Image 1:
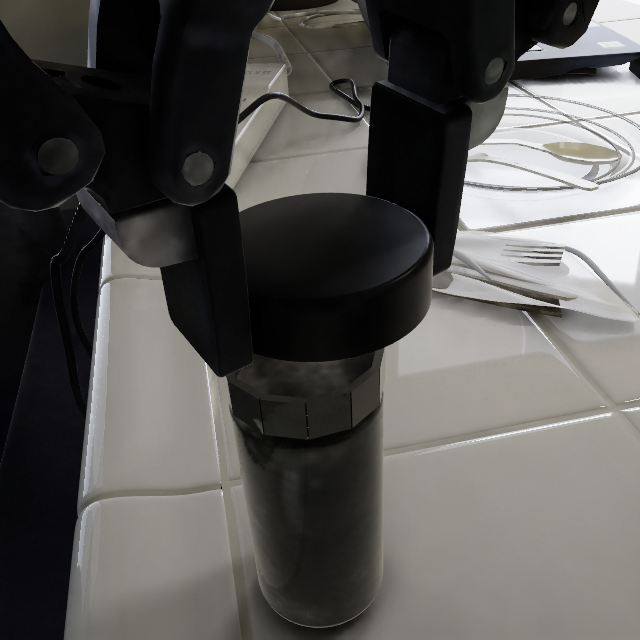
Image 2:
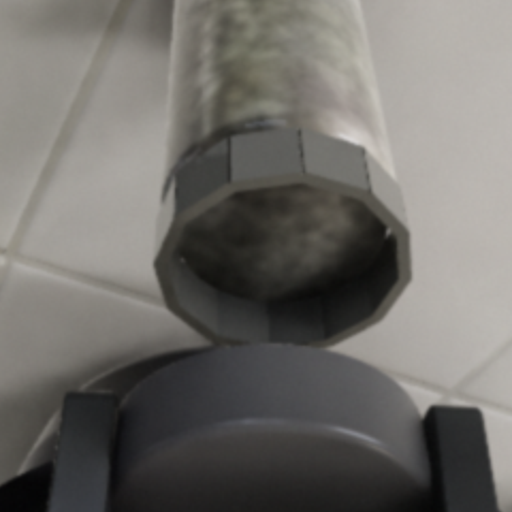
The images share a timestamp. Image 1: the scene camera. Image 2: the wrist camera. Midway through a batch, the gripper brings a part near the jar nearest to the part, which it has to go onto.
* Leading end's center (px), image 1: (320, 295)
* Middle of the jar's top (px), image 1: (302, 348)
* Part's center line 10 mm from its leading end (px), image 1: (316, 252)
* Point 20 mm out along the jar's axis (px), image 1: (296, 276)
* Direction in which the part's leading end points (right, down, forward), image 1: [0.07, 0.82, 0.57]
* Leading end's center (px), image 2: (266, 442)
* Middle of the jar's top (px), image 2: (283, 273)
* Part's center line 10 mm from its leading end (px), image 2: (268, 503)
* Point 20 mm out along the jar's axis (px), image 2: (290, 378)
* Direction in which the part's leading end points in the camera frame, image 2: [0.00, -0.71, 0.71]
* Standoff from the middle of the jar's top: 22.2 mm
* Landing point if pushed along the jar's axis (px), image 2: (262, 325)
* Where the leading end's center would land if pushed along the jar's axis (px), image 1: (324, 378)
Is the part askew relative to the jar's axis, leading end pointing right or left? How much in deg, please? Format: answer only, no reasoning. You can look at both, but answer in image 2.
Right, 1°
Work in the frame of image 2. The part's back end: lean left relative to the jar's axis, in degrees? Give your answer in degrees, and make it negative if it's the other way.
1
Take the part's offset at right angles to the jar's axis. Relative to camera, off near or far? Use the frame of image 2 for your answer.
Far
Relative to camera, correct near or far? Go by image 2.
Near
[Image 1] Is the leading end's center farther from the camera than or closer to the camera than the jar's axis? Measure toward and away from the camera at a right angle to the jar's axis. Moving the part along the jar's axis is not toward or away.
Closer
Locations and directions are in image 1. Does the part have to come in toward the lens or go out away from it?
out
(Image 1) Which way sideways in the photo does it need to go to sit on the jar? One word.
left
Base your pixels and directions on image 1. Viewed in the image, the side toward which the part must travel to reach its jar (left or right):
Left
